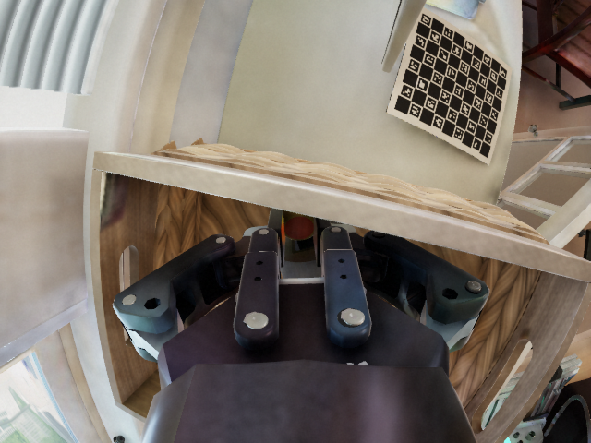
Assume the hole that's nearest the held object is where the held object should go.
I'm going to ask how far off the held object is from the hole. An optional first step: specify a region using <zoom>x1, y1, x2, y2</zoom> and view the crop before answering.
<zoom>260, 170, 360, 270</zoom>
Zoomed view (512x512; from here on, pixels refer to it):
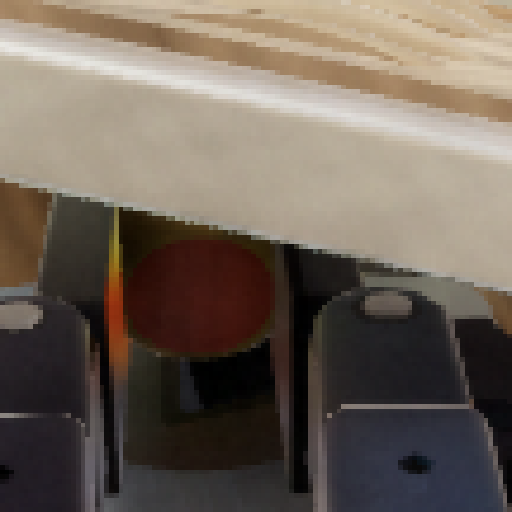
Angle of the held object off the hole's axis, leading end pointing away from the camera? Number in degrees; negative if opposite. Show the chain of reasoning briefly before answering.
If it were straight, the held object would be seen about 63° from end-on
It's seen about 50° from end-on
Its back end leans 63 - 50 = 13° nearer to the camera, so its leading end points further from the camera
Answer: 13
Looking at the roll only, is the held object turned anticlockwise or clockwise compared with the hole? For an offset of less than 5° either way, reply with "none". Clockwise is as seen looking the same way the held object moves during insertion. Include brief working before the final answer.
Across its leading end, its midline runs from [117, 312] to [280, 305]
Matched to the hole, that would run from [117, 313] to [279, 304]
So it's rolled about 1° clockwise
Answer: none
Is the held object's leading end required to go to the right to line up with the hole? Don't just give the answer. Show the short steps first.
Leading end at [198, 309], hole at [261, 350]
Gap along the axis ≈ 8.5 mm
Pushed straight in, it lands at [216, 368]
Its miss has a component of 48.8 px to the left
Scale that way ≈ 8.28 px/mm
Offset = 48.8 / 8.28 = 5.9 mm
Answer: yes
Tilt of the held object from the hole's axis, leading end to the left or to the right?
left
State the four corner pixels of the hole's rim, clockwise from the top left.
[179, 330], [335, 293], [354, 373], [181, 413]
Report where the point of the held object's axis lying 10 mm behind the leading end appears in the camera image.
[196, 242]
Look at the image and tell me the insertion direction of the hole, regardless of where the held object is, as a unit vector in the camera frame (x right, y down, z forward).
[0.26, 0.87, 0.42]
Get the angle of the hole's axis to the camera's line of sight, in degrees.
61
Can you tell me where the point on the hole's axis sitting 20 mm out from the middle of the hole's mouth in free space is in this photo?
[221, 205]
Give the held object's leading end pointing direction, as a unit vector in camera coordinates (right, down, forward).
[0.03, 0.79, 0.62]
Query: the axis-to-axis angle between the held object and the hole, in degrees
18
